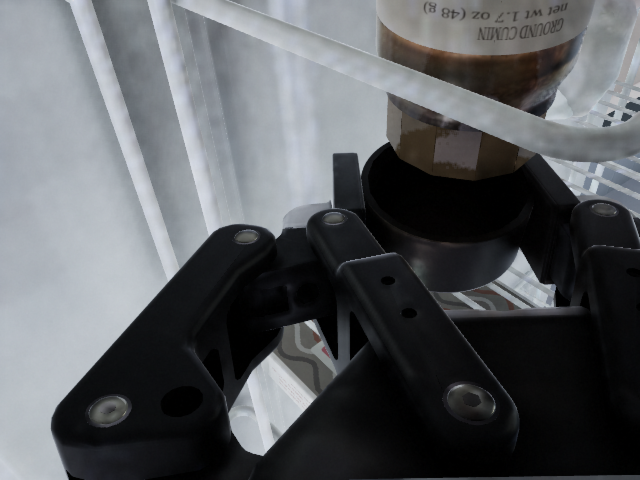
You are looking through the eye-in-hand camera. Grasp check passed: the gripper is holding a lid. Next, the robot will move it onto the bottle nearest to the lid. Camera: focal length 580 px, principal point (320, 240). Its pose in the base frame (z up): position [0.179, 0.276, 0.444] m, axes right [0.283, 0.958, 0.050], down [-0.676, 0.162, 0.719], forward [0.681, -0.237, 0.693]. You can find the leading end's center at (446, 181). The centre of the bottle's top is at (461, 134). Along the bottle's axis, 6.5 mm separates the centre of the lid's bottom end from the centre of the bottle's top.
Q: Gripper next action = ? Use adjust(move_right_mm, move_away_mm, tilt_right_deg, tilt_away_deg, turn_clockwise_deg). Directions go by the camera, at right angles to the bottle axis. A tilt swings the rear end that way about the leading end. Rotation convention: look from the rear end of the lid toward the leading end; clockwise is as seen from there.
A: adjust(2.1, 11.8, 2, -2, 0)
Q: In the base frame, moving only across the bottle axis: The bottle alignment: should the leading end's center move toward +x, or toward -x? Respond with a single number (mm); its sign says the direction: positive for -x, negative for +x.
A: -12
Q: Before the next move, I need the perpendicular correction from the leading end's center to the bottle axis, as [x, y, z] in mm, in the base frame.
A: [11.9, 1.5, 0.0]
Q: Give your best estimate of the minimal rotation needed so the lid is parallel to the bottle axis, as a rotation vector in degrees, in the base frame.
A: [-2, -2, 0]
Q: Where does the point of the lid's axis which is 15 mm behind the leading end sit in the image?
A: (439, 223)
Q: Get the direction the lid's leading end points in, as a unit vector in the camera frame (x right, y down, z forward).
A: [-0.02, -0.69, -0.72]
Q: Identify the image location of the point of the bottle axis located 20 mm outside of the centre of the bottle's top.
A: (452, 193)
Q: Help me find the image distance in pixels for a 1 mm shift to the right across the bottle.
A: 3.9
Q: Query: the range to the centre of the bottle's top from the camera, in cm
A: 15.8 cm
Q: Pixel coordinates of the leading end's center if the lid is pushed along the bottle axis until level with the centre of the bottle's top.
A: (449, 160)
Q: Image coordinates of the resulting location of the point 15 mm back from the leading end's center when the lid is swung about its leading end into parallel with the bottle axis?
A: (441, 224)
